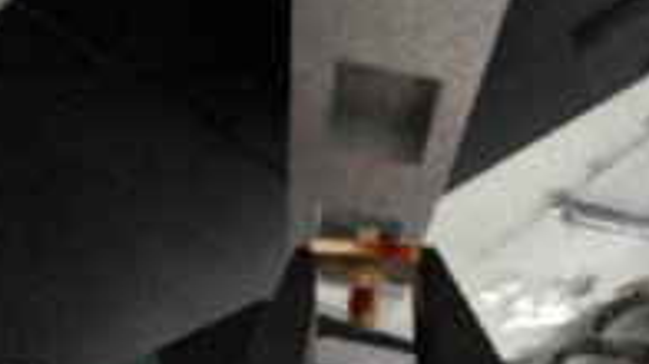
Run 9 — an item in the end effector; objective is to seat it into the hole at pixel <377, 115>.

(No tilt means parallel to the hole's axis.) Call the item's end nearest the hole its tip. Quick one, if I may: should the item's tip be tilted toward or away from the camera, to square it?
Away
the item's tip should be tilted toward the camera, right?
no
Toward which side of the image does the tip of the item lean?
Left
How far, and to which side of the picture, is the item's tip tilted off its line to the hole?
8° to the left
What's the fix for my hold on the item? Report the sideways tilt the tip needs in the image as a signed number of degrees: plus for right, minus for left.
8°
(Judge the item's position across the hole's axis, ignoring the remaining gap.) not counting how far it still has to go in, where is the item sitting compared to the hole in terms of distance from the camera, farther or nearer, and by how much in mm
farther, 17.7 mm
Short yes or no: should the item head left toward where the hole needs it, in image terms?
Yes
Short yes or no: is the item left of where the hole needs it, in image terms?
No
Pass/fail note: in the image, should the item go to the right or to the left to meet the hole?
To the left
